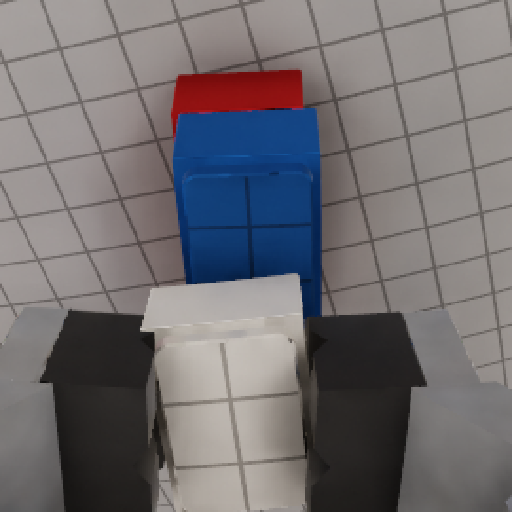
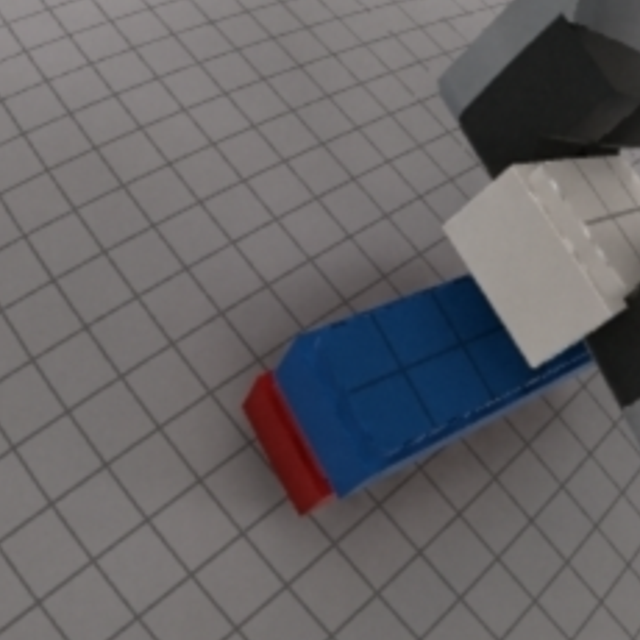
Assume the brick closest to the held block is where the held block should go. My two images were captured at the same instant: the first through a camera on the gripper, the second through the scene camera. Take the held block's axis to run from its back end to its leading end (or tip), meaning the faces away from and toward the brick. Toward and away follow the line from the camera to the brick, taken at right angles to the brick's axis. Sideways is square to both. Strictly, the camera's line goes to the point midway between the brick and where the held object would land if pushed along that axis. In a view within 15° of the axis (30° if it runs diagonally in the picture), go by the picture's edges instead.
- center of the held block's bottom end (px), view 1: (237, 375)
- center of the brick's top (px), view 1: (255, 332)
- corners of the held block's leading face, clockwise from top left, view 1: (150, 288), (298, 272), (318, 451), (182, 464)
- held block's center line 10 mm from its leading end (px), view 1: (235, 424)
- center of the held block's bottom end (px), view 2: (543, 273)
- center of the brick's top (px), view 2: (514, 321)
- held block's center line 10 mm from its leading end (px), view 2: (614, 221)
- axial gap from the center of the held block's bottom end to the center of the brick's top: 7 mm
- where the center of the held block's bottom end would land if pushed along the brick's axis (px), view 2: (509, 306)
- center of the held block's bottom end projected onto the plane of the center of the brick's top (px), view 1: (239, 330)

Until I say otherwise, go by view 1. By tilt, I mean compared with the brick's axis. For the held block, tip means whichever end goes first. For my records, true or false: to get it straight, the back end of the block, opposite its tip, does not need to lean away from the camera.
False

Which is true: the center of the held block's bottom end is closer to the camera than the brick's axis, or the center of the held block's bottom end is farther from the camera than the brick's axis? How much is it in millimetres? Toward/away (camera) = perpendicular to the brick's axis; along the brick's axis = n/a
0 mm

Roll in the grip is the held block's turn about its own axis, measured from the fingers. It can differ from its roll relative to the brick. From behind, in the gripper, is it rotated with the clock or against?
against

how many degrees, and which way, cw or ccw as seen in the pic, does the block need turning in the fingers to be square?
8° cw

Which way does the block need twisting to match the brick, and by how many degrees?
Clockwise, 4°

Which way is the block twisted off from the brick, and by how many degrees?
Counterclockwise, 4°
